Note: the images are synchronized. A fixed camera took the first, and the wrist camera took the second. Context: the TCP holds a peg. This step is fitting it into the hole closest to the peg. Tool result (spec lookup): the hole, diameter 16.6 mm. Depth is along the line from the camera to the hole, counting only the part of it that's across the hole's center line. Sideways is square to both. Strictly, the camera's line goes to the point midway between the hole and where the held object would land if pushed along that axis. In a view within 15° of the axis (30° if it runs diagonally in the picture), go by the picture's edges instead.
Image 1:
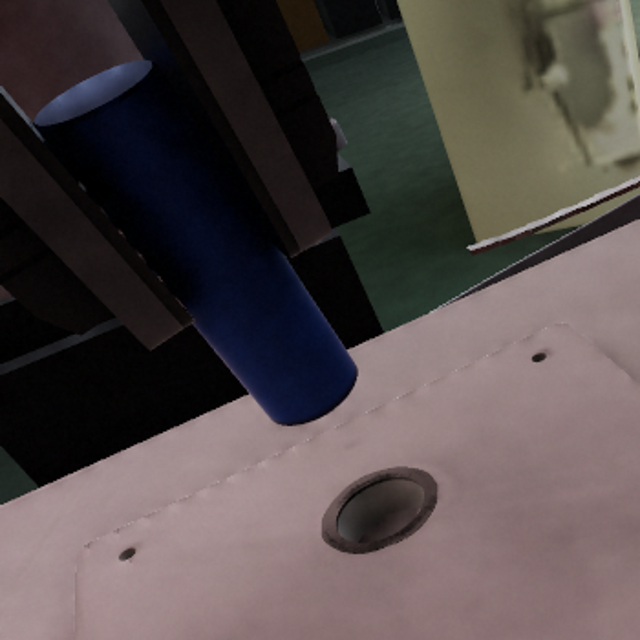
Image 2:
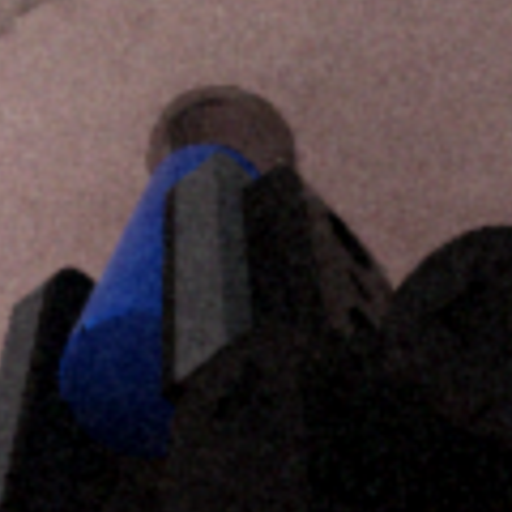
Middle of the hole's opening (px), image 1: [380, 508]
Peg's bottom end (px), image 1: [314, 391]
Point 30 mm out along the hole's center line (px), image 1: [307, 375]
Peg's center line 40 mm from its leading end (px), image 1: [147, 164]
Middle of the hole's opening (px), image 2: [222, 161]
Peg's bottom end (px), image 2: [208, 201]
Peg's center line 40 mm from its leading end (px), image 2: [159, 341]
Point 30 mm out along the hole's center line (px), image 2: [209, 208]
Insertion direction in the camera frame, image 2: [0.04, -0.24, 0.97]
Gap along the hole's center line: 26.7 mm
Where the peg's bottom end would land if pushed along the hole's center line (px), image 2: [219, 160]
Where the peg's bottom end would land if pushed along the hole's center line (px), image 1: [378, 508]
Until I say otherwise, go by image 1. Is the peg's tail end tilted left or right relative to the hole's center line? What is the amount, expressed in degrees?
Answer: Left, 6°
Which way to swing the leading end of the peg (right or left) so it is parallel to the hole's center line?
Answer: Left
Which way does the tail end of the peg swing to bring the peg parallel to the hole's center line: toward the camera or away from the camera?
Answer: Away
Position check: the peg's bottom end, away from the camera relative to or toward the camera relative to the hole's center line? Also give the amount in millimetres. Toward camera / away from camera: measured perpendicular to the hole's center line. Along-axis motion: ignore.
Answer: Away, 0.4 mm
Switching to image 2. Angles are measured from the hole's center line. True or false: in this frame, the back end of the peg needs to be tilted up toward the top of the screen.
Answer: True
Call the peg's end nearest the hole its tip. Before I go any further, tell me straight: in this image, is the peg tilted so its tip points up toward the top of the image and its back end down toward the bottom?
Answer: Yes
